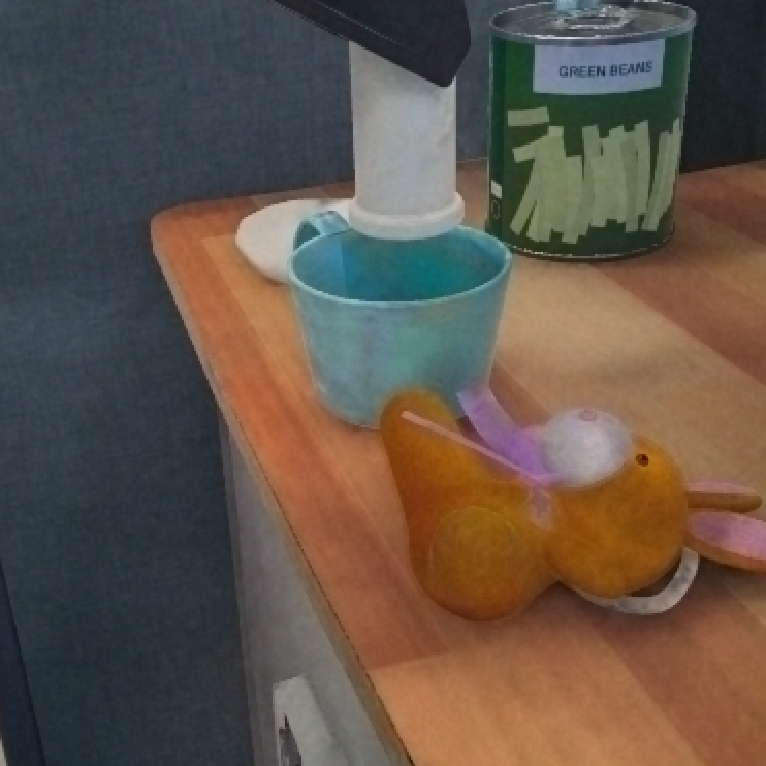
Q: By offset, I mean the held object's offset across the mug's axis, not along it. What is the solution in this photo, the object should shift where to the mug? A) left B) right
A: A
